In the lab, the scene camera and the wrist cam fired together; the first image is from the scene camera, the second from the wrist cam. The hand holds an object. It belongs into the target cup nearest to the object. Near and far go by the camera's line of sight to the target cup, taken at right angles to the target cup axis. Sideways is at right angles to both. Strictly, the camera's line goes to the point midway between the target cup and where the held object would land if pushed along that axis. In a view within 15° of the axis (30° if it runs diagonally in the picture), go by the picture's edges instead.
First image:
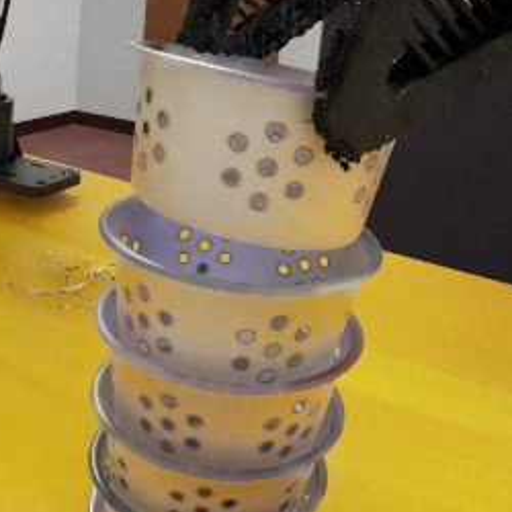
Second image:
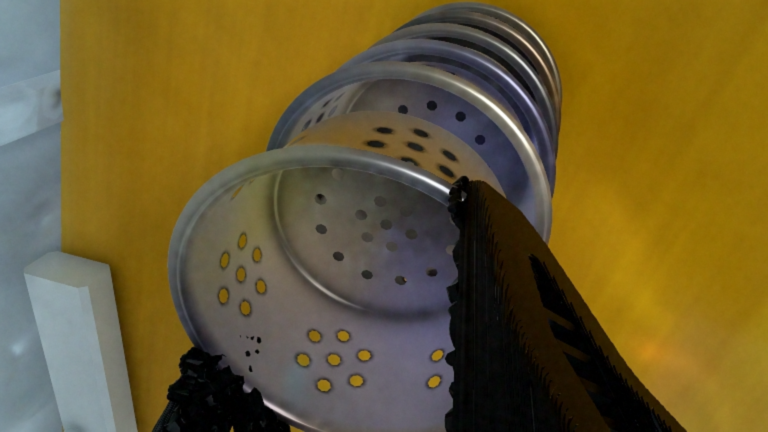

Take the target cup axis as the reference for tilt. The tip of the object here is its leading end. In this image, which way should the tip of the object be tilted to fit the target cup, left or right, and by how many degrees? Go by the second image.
Right, 6 degrees
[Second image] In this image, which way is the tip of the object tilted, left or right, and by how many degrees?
Left, 6 degrees
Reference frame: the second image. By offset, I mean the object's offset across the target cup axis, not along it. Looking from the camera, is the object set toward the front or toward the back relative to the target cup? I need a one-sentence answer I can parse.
It is set toward the back.
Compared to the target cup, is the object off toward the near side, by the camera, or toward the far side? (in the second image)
Toward the far side, 0.6 mm.
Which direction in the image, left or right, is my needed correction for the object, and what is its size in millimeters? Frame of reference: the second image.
Right, 0.8 mm
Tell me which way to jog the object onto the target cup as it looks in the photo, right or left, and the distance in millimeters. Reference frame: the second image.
Right, 0.8 millimeters
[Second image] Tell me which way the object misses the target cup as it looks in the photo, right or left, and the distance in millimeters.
Left, 0.8 millimeters
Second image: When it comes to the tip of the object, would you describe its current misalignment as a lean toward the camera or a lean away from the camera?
Toward
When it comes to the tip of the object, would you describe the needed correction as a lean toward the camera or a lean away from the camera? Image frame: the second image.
Away
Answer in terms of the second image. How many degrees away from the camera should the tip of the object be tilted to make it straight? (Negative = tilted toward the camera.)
3°
